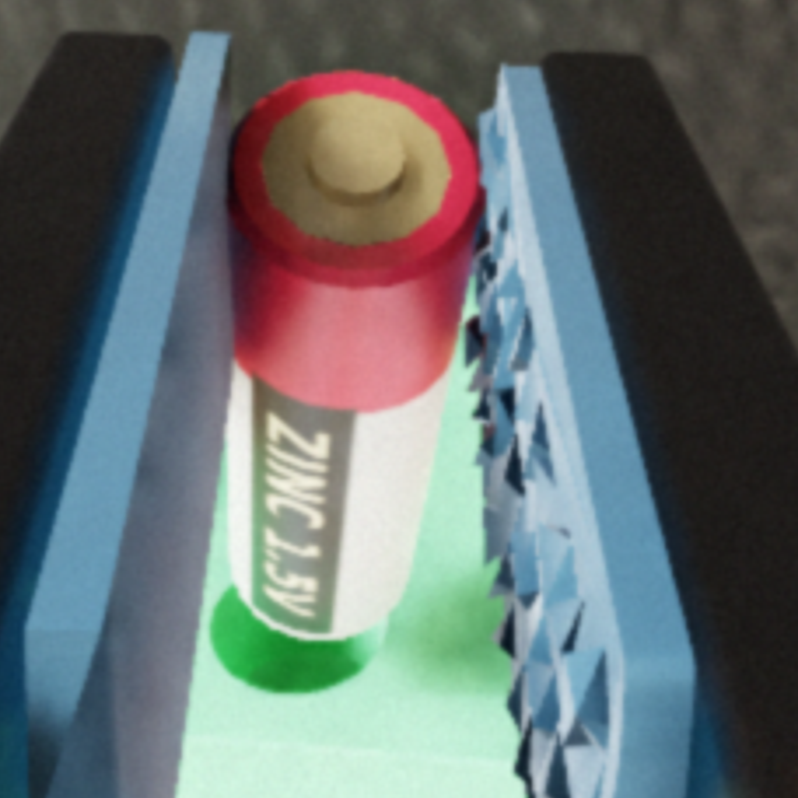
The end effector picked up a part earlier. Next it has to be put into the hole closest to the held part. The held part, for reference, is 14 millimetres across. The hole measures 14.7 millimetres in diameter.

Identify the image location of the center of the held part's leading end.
(320, 562)

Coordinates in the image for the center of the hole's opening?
(298, 624)

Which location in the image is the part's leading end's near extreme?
(326, 646)

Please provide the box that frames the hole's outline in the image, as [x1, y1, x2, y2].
[209, 558, 386, 694]

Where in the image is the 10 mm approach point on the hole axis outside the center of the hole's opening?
(289, 542)

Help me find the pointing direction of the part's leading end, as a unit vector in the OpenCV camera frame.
[-0.09, 0.43, 0.90]

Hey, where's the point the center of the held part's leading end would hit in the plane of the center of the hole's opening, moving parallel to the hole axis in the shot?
(327, 645)

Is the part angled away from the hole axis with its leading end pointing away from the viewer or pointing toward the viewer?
Away

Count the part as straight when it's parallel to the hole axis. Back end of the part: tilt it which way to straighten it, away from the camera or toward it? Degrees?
Away from the camera, 18°

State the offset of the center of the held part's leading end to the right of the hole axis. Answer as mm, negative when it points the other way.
2.3

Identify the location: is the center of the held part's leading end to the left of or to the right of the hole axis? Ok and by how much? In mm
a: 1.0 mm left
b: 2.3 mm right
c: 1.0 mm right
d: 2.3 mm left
b

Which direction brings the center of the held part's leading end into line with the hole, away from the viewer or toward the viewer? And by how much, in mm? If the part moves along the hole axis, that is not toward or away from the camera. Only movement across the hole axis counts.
Away, 2.7 mm

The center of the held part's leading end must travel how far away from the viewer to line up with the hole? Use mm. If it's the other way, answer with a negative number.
2.7
